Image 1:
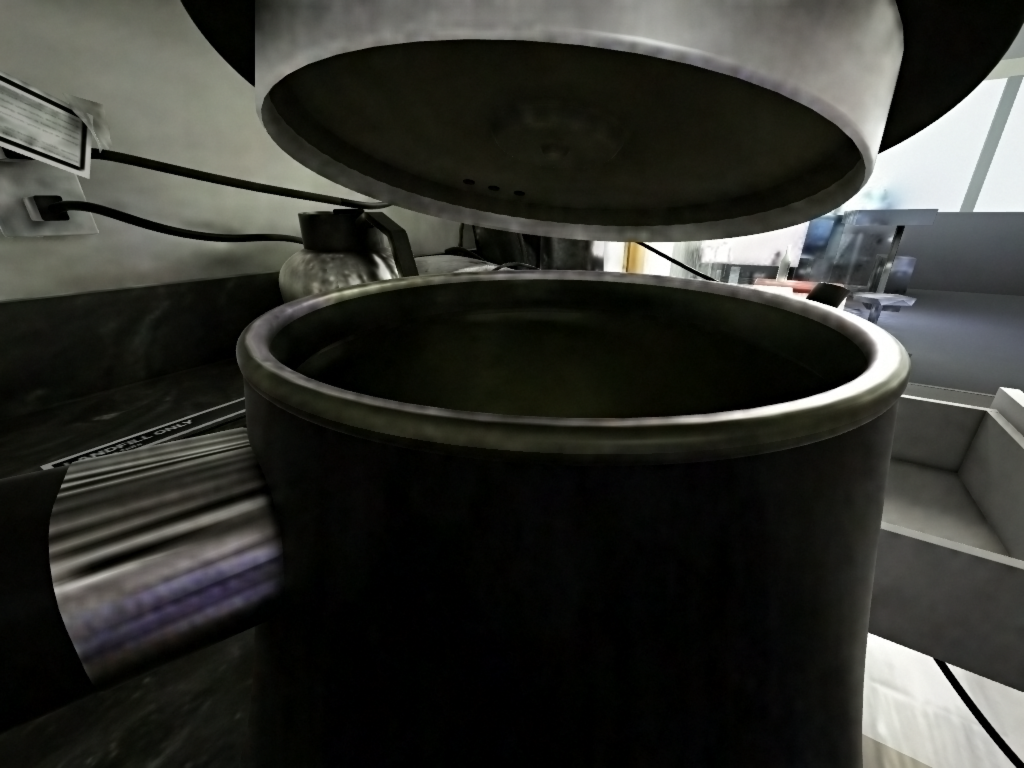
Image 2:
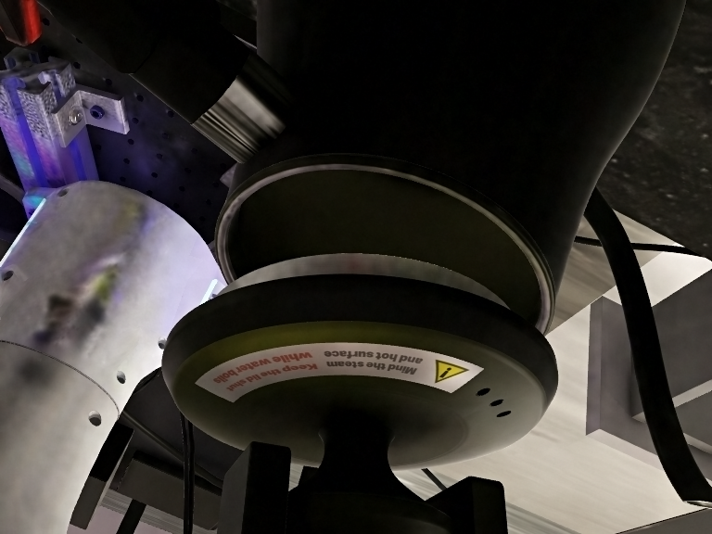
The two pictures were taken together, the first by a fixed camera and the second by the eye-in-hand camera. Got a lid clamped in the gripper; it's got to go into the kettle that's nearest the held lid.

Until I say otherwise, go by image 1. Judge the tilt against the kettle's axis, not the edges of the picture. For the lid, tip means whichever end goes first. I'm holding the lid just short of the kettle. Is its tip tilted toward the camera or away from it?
Toward the camera.
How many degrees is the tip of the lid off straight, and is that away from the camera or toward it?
12°, toward the camera
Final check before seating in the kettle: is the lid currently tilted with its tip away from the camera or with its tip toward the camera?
It is tilted with its tip 12° toward the camera.
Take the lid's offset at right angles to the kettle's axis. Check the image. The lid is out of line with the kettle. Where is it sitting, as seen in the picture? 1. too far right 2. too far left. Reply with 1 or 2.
2
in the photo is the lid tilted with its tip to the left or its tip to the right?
left
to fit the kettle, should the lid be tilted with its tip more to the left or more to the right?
right
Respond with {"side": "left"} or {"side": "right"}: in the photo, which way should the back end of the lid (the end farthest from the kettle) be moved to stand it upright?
{"side": "left"}
